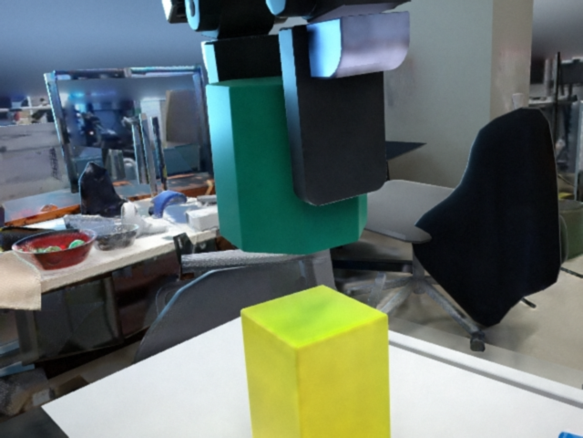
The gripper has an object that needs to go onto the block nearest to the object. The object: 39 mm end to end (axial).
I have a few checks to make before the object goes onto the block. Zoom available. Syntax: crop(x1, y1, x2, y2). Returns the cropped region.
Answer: crop(150, 110, 440, 400)
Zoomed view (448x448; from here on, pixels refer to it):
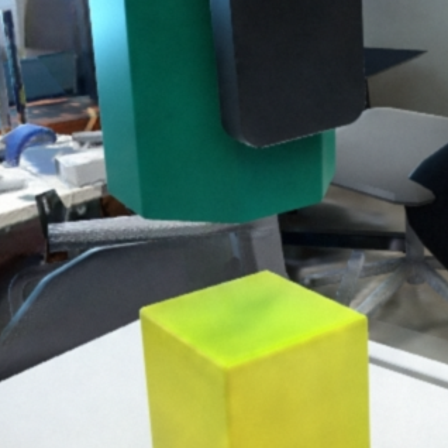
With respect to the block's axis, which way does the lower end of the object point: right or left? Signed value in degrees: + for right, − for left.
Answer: -1
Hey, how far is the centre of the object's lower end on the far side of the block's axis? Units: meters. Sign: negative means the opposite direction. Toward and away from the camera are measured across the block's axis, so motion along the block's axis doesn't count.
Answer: 0.0056
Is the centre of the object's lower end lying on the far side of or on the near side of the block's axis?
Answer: Far side
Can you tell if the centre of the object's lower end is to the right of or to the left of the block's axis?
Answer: Left
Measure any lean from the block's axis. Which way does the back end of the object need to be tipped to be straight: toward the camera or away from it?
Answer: The back end needs to be tipped away from the camera.
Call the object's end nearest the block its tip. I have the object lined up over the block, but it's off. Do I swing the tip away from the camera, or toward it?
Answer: Toward the camera.
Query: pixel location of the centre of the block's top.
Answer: (249, 310)
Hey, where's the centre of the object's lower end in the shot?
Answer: (224, 184)
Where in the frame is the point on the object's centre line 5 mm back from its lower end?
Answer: (222, 156)
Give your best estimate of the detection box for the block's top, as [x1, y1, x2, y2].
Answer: [135, 267, 371, 368]
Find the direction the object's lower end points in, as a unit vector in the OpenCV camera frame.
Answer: [0.05, 0.95, 0.30]
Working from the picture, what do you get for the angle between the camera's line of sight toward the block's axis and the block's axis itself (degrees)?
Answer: 66°
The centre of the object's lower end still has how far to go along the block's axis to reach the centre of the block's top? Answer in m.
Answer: 0.0217 m
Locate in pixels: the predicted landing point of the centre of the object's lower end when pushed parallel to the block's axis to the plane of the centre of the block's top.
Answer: (231, 299)
